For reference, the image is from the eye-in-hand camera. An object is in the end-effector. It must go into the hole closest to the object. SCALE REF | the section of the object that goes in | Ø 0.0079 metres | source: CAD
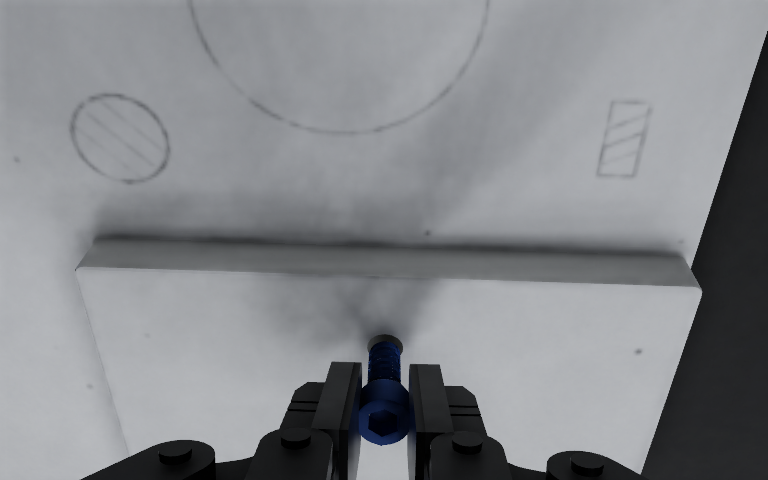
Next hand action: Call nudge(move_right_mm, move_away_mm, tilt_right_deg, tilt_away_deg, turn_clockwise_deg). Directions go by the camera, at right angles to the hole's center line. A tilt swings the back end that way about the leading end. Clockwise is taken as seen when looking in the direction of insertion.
nudge(0.0, -0.1, -1, 11, 0)
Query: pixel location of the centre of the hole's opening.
[385, 348]
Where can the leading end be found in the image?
[384, 353]
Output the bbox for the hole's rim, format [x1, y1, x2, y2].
[367, 334, 402, 361]
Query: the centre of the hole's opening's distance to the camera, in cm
17.9 cm
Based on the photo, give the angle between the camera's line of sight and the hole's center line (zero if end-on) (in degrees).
43°
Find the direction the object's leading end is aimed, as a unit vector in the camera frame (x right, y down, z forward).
[0.01, -0.39, 0.92]
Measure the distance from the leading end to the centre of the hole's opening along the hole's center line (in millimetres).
1.9 mm
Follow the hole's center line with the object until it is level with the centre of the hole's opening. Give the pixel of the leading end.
[384, 348]
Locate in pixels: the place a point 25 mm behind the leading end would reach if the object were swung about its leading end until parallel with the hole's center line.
[380, 430]
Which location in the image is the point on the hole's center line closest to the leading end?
[384, 353]
